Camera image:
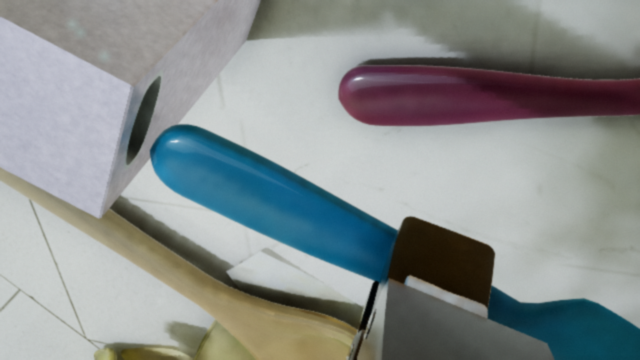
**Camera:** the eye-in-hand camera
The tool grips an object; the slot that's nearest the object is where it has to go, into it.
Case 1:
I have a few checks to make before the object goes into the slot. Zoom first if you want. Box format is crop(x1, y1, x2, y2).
crop(110, 0, 460, 350)
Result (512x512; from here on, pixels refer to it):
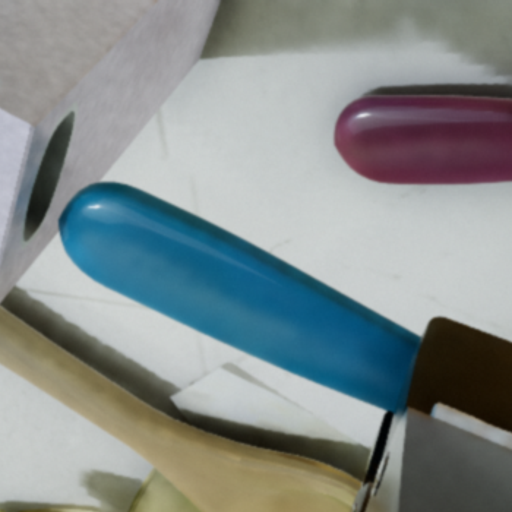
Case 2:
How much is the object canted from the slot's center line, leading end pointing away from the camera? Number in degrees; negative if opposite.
3
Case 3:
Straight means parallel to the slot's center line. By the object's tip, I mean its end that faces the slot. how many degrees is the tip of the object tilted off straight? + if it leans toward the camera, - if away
-3°
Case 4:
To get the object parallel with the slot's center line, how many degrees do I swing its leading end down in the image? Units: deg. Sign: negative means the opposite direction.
-1
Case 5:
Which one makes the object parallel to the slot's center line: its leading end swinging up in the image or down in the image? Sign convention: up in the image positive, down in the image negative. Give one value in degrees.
1
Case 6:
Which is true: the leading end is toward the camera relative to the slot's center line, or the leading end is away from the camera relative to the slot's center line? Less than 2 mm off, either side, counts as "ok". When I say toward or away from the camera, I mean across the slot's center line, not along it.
Away
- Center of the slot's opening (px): [47, 180]
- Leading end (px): [63, 213]
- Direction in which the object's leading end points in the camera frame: [-0.89, -0.45, 0.04]
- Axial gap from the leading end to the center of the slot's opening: 3 mm
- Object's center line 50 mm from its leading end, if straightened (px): [325, 350]
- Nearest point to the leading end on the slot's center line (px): [65, 190]
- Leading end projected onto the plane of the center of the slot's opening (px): [45, 204]
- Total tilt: 4°
